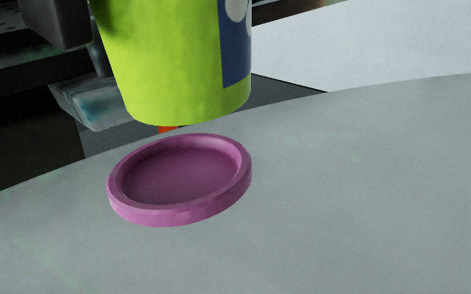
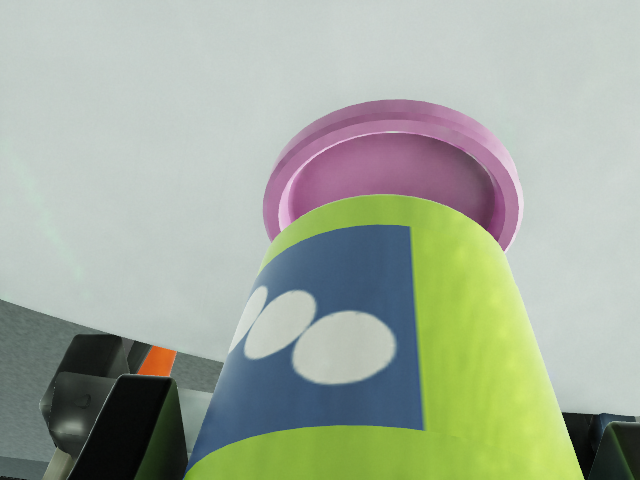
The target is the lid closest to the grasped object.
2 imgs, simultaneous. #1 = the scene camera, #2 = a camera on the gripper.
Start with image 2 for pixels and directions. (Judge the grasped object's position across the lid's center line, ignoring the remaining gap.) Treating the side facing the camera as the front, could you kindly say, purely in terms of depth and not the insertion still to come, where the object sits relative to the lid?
In front of it

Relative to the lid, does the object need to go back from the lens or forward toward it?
Back from the lens, 10.5 mm.

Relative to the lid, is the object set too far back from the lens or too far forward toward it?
Too far forward toward the lens, 10.5 mm.

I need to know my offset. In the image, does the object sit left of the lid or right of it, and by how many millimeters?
Left of it, 0.7 mm
